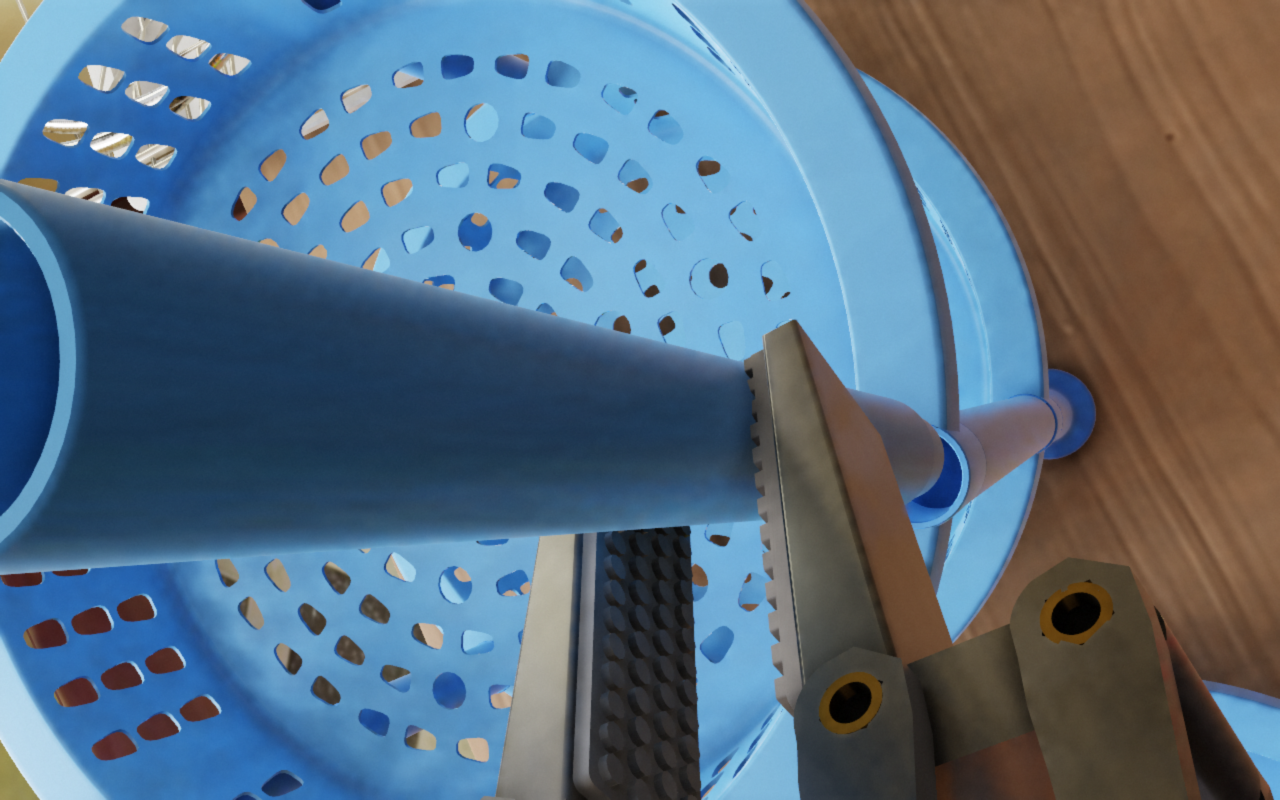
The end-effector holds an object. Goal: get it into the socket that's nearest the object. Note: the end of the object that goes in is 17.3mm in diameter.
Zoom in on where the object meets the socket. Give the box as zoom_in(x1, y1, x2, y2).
zoom_in(750, 290, 1010, 550)
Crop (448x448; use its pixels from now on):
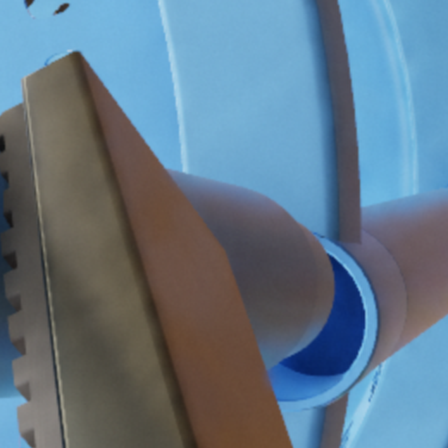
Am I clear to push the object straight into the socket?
Not yet. Swing the object's tail end 3° right and 5° down in the image, pivoting on its leading end. Move the object 5 mm down in the image. Then guide it straight in.
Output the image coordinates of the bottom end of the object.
(260, 286)
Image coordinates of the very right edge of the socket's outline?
(365, 322)
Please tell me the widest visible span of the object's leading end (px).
151 px
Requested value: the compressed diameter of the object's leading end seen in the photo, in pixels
148 px
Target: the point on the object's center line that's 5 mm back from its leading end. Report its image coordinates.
(249, 285)
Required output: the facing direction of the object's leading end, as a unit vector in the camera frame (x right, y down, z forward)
[0.41, 0.06, 0.91]
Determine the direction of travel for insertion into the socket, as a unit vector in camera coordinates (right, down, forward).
[0.36, -0.03, 0.93]
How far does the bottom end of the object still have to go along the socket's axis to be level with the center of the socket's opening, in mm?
Hard to tell when looking along the axis: about 0 to 27 mm. A look from the side would help.
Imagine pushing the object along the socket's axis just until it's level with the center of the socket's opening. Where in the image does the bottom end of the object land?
(288, 276)
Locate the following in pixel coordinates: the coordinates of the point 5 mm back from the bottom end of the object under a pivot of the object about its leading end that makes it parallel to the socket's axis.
(252, 289)
